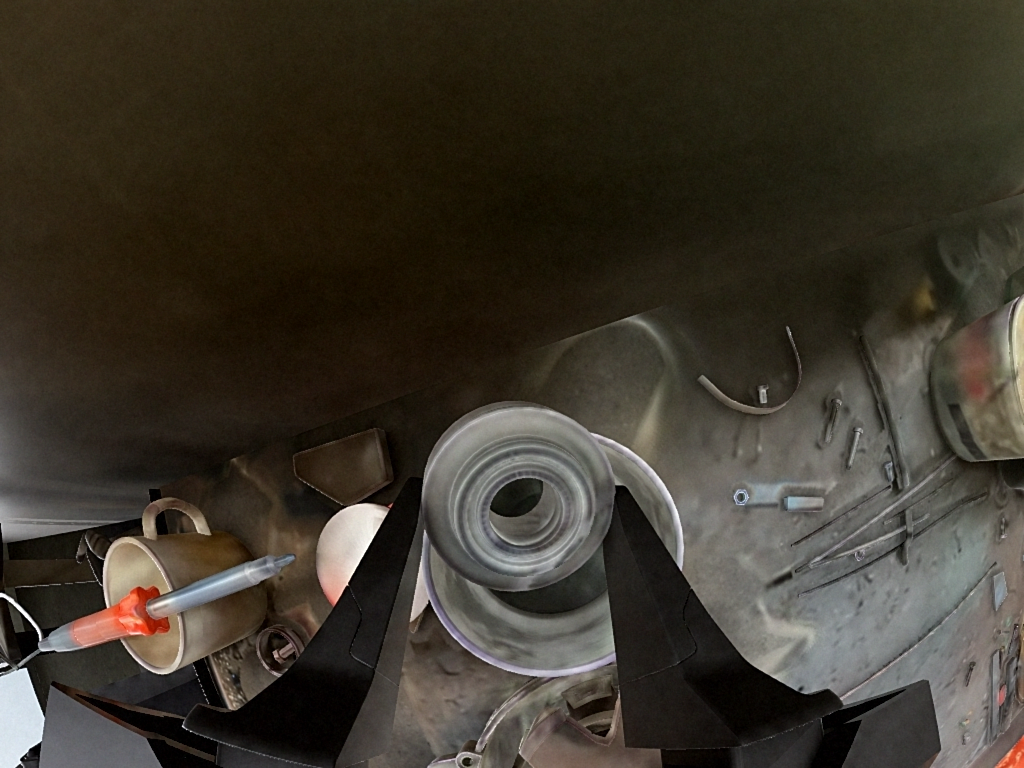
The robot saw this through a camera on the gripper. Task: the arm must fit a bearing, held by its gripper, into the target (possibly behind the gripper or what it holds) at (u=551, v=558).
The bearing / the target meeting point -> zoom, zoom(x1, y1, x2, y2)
zoom(320, 130, 900, 710)
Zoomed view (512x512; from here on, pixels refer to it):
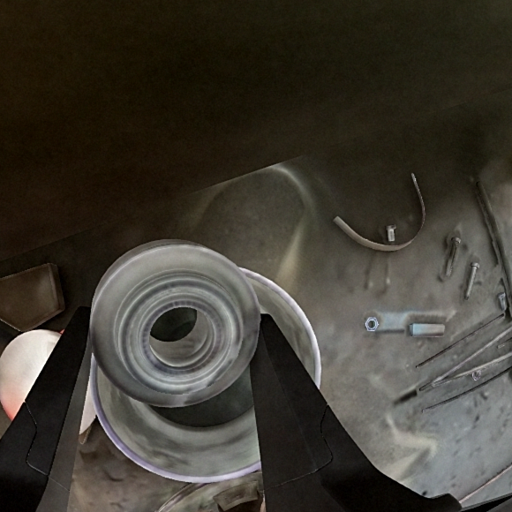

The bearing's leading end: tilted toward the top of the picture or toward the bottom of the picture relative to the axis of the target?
Up

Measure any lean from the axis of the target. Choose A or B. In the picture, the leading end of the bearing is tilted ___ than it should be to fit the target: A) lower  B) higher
B

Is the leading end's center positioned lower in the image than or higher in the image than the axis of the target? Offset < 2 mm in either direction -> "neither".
Higher

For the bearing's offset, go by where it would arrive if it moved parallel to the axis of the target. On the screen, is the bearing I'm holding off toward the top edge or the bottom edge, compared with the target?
top

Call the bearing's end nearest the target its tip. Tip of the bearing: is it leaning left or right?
Left.

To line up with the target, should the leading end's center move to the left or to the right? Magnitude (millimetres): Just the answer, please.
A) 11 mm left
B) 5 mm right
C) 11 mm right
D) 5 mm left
C

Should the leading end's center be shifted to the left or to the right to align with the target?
Right

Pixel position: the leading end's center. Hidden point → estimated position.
(170, 316)

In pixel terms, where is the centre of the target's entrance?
(204, 378)

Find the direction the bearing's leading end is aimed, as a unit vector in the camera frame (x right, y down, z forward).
[-0.14, -0.05, 0.99]

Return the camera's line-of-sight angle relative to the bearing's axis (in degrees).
18°

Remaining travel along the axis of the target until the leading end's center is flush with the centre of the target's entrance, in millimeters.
Hard to tell when looking along the axis: probably 15 to 30 mm. A side view would help.

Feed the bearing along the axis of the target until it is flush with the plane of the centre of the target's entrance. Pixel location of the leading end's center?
(174, 315)
